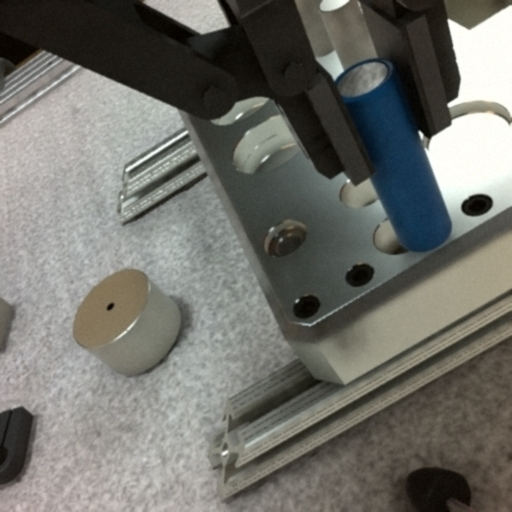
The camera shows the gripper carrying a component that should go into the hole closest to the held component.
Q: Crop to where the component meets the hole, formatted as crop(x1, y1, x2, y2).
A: crop(262, 60, 512, 310)
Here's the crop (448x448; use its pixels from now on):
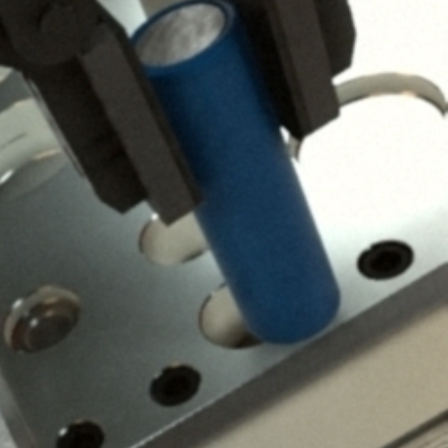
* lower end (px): (292,308)
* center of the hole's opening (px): (247,310)
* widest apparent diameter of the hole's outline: 98 px
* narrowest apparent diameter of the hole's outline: 69 px
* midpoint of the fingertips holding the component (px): (212,114)
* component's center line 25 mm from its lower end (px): (253,215)
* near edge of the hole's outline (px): (260,343)
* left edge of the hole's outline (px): (201,328)
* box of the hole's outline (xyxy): [201, 274, 295, 347]
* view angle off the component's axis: 43.3 degrees
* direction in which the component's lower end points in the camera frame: [0.45, 0.61, 0.65]
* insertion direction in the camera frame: [0.44, 0.61, 0.66]
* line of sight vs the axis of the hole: 43.8 degrees
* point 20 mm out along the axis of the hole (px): (216,240)
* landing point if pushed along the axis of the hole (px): (295,315)
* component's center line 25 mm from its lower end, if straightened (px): (255,215)
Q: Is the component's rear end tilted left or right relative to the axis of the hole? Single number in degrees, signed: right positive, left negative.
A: -0.7
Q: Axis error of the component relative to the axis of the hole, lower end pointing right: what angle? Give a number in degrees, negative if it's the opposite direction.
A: +0.7
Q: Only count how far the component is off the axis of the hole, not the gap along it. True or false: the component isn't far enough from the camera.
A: True
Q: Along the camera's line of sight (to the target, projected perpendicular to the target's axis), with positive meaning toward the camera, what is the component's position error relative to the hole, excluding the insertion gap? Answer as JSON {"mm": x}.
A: {"mm": 5.9}
